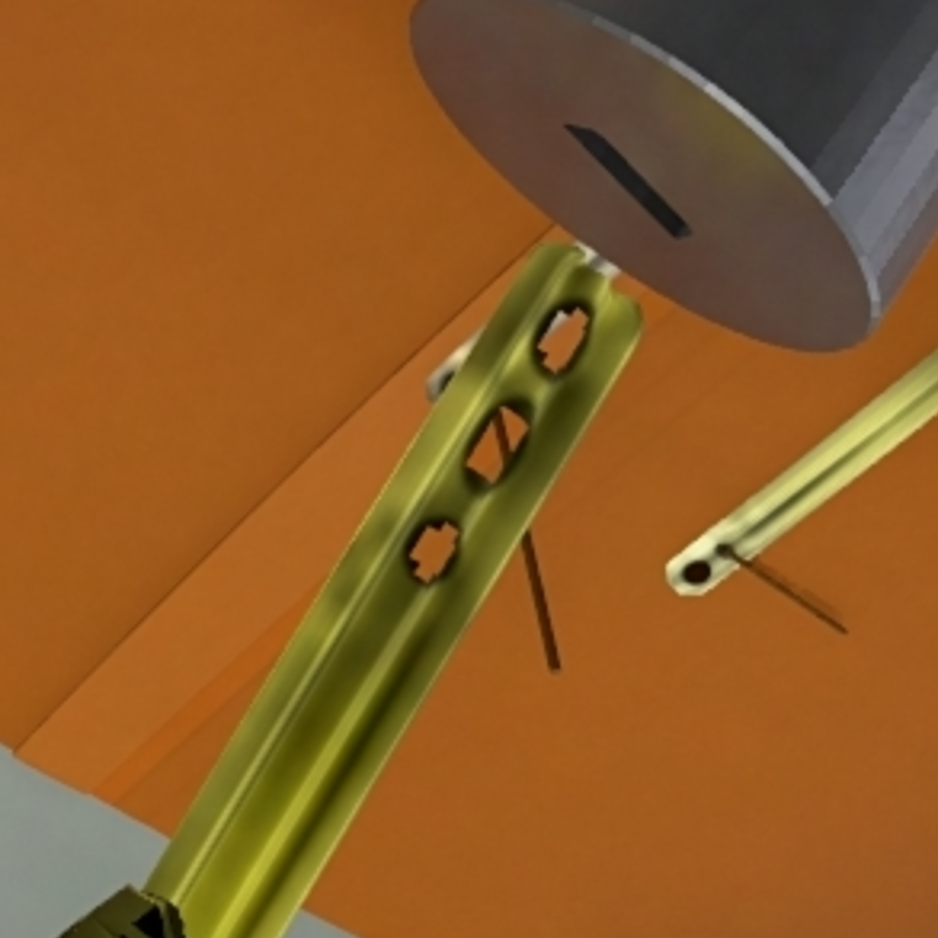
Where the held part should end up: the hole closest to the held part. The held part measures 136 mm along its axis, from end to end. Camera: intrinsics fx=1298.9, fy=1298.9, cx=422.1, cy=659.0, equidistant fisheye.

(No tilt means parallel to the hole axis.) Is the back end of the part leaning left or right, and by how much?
Right, 4°
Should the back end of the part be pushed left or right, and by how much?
Left, 4°
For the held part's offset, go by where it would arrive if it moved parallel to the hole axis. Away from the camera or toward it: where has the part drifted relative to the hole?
Toward it
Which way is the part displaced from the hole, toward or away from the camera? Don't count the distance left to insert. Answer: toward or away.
toward
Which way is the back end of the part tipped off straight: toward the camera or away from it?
The back end is tipped toward the camera.
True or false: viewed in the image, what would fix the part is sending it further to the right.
False
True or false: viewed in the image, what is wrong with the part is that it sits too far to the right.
True
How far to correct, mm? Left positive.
3.0 mm
